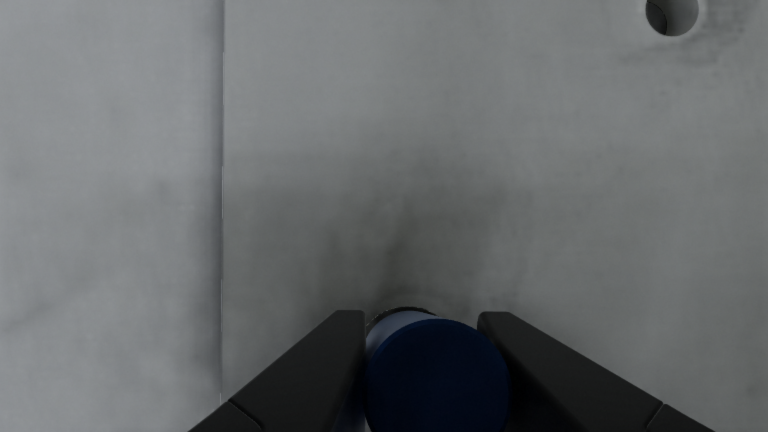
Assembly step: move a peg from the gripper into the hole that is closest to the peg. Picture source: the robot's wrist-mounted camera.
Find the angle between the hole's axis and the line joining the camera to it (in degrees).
12
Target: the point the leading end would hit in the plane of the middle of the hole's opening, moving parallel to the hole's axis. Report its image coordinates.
[408, 356]
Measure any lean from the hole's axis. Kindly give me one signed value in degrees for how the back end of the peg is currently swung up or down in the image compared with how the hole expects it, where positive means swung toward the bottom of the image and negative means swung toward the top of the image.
-7°
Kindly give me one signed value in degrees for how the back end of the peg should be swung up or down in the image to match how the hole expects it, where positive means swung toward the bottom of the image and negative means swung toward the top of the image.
+7°
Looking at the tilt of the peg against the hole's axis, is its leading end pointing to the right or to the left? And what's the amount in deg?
1° right
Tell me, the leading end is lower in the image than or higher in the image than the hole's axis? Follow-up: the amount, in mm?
0.2 mm higher
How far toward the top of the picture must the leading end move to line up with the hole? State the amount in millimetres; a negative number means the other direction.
-0.2
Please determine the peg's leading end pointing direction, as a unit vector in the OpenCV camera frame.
[-0.03, 0.10, 0.99]
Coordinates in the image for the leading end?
[409, 359]
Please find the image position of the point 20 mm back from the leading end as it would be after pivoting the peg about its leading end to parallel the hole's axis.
[420, 388]
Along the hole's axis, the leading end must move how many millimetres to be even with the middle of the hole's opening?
Can't tell exactly when looking along the axis: probably 0 to 12 mm. A look from the side would settle it.
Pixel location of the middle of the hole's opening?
[407, 358]
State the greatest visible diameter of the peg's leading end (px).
98
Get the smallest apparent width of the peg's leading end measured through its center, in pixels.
96
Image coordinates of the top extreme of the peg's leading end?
[409, 310]
